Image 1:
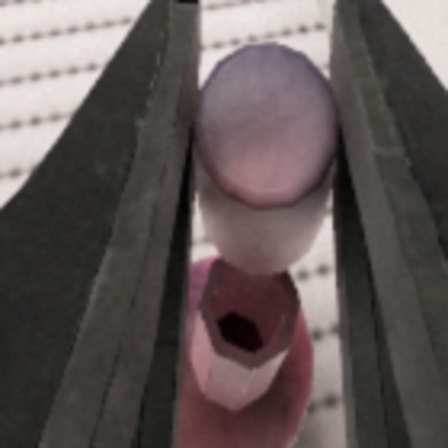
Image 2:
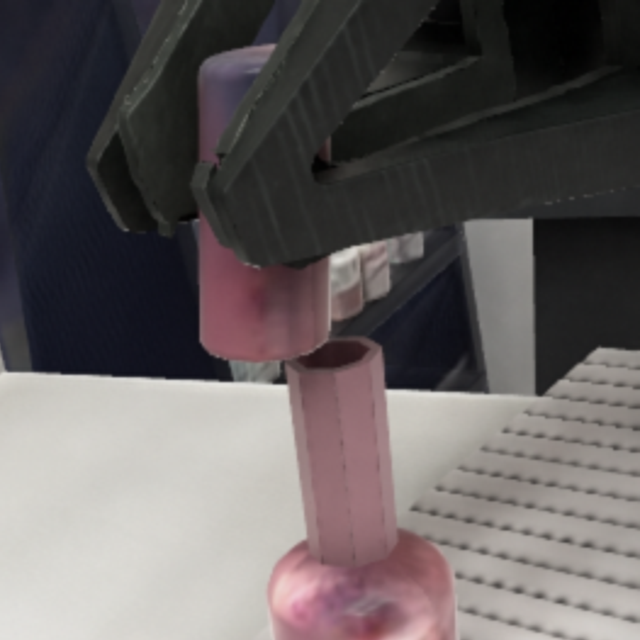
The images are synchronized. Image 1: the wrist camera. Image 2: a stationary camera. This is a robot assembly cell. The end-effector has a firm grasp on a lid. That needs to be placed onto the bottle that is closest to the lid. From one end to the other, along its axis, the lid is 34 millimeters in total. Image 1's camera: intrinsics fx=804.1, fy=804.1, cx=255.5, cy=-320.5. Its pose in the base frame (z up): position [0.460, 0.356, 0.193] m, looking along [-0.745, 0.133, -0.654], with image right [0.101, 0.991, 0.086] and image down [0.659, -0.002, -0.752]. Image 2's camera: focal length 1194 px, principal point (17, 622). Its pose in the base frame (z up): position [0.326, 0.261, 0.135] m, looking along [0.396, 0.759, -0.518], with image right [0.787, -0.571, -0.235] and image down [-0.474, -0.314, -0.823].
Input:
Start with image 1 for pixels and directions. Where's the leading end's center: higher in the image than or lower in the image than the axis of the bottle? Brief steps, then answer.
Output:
Leading end at (261, 195), bottle at (249, 303)
Gap along the axis ≈ 5.5 mm
Pushed straight on, it lands at (257, 209)
Its miss has a component of 93.5 px up in the image
Scale that way ≈ 9.53 px/mm
Offset = 93.5 / 9.53 = 9.8 mm
=> higher
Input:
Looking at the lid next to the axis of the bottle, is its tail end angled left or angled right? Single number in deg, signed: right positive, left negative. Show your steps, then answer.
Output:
Leading end at (261, 195)
30 mm back along its center line: (266, 128)
If it were straight, that would be at (288, 97)
The difference has a component of 22.5 px left
At about 9.96 px/mm, that's 22.5 / 9.96 = 2.3 mm
Its tail end leans asin(2.3 / 30) = 4° that way, so its leading end points right
=> -4
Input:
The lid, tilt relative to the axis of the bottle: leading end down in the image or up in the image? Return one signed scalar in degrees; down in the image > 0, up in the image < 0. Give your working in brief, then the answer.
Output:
Leading end at (261, 195)
30 mm back along its center line: (266, 128)
If it were straight, that would be at (288, 97)
The difference has a component of 30.9 px down in the image
At about 10.63 px/mm, that's 30.9 / 10.63 = 2.9 mm
Its tail end leans asin(2.9 / 30) = 6° that way, so its leading end points up in the image
=> -6
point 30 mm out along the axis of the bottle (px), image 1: (275, 226)
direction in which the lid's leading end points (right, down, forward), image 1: [-0.01, 0.69, 0.73]
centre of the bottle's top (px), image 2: (332, 354)
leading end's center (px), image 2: (264, 341)
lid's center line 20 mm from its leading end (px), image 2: (264, 179)
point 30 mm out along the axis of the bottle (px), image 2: (307, 117)
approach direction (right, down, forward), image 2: [0.24, 0.82, 0.52]
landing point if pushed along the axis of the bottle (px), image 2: (270, 381)
